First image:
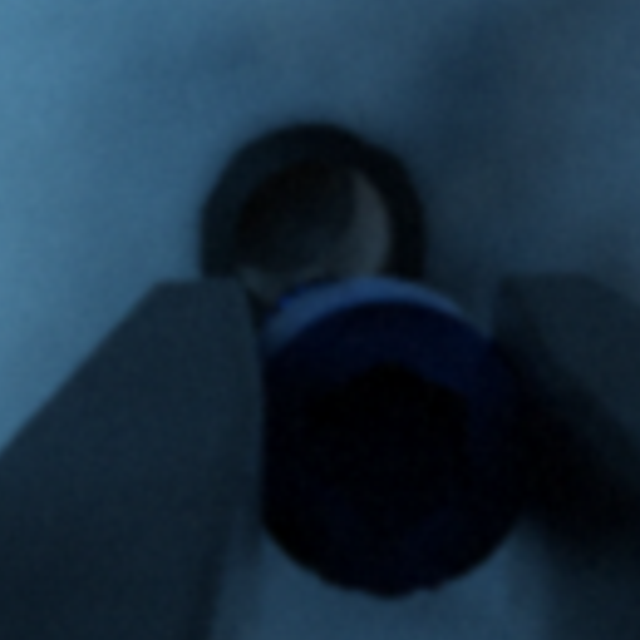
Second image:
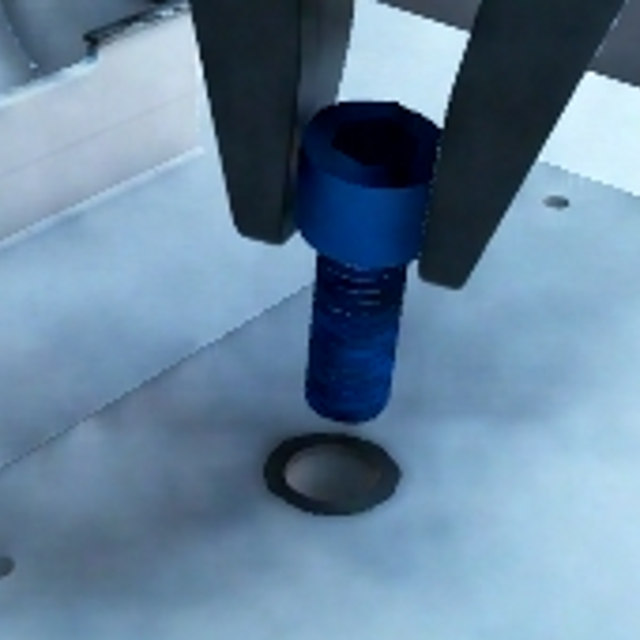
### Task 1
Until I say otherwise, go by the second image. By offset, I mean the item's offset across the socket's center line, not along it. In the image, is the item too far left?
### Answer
No
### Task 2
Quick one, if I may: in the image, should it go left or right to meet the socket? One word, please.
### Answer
left
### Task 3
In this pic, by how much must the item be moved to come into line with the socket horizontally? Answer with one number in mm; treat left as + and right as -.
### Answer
+1.2 mm
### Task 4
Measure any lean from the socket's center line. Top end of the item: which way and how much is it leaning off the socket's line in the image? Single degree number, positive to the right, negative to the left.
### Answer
4°
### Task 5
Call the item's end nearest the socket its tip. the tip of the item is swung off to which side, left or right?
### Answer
left
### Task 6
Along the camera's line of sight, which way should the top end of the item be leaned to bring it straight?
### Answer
Away from the camera
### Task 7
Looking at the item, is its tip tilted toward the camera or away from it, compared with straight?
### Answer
away
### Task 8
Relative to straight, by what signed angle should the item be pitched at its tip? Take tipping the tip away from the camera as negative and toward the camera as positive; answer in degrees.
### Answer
+9°
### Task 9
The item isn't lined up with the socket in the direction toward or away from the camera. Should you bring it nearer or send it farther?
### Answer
Nearer
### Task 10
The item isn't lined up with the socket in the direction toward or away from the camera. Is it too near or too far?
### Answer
Too far
